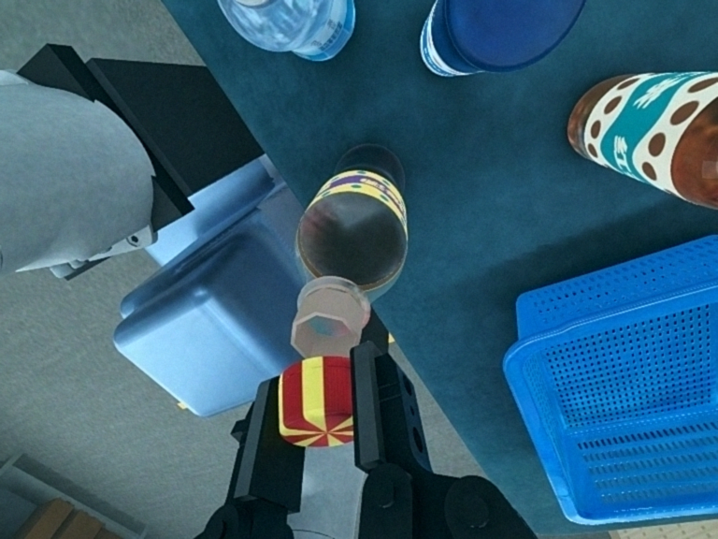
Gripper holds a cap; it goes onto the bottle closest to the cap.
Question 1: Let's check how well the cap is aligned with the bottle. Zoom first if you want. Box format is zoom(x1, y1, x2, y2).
zoom(210, 260, 410, 460)
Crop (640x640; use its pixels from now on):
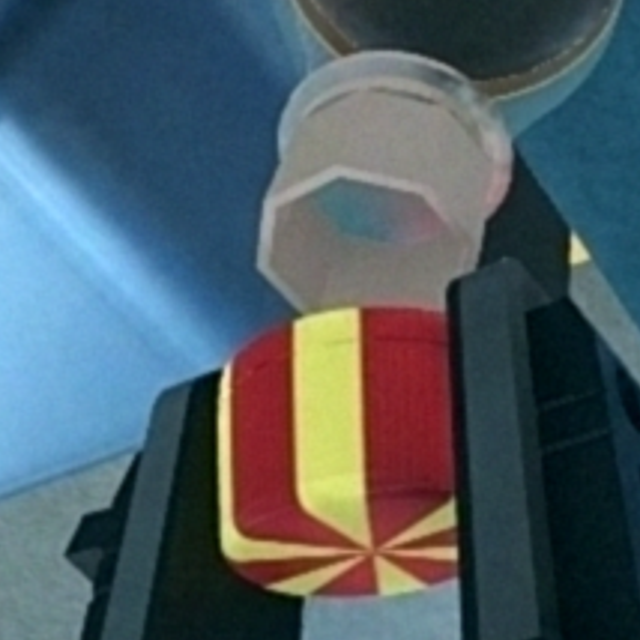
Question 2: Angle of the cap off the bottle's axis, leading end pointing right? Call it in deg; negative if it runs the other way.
-14.6
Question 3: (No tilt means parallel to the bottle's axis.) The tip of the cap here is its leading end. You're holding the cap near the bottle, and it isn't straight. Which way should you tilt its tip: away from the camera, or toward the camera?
away
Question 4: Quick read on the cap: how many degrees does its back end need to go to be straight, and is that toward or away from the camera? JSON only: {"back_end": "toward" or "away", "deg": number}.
{"back_end": "toward", "deg": 11.4}
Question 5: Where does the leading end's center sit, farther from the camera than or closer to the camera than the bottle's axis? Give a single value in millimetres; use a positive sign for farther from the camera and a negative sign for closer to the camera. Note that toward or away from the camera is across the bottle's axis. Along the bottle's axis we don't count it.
10
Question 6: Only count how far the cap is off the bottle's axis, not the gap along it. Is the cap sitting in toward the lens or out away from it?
out
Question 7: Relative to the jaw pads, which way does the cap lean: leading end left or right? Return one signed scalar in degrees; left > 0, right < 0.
0.3
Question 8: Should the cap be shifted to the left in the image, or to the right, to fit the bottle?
It should be shifted to the left.
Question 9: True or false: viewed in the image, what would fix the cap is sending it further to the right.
False
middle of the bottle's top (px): x=366, y=258
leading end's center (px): x=367, y=380
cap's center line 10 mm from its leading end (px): x=370, y=470
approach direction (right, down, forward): [0.10, -0.50, 0.86]
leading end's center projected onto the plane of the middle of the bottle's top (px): x=380, y=327
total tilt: 18.4°
